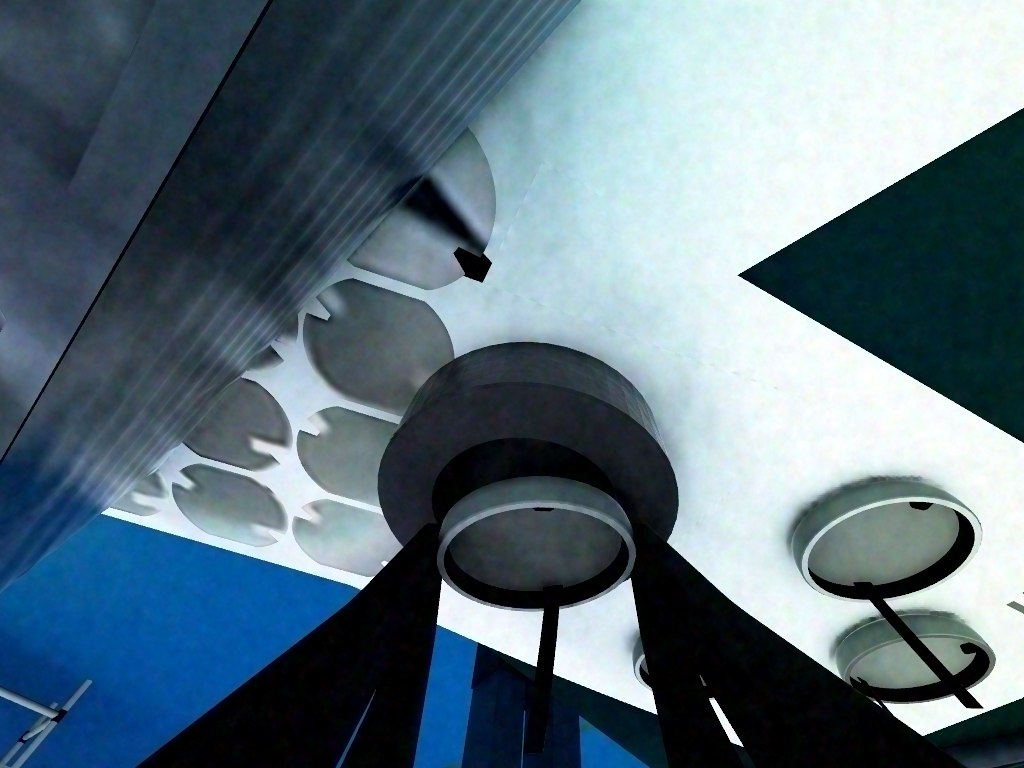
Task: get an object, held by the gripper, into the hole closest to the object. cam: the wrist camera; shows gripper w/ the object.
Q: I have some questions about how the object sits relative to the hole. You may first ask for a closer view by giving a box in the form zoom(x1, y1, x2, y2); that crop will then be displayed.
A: zoom(240, 338, 670, 768)
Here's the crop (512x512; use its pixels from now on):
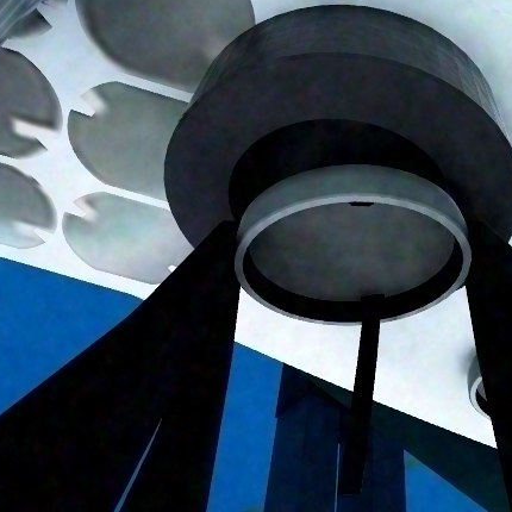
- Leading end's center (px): (350, 230)
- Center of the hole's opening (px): (337, 207)
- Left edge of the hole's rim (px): (228, 198)
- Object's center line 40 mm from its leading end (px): (363, 461)
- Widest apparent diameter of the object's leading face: 216 px
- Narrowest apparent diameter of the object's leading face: 127 px
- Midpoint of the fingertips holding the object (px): (351, 243)
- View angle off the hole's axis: 47°
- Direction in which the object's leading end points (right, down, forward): [-0.01, -0.60, 0.80]
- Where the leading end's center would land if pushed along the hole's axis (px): (351, 208)
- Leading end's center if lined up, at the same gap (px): (335, 229)
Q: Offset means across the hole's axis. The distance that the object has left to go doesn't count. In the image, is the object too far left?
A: No
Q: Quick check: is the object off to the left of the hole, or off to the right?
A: It's off to the right.
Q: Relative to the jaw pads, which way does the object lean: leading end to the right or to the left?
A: Left
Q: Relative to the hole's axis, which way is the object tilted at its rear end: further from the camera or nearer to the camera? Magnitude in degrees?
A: Further, 7°
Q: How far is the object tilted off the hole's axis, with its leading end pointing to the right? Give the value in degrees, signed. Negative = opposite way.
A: -6
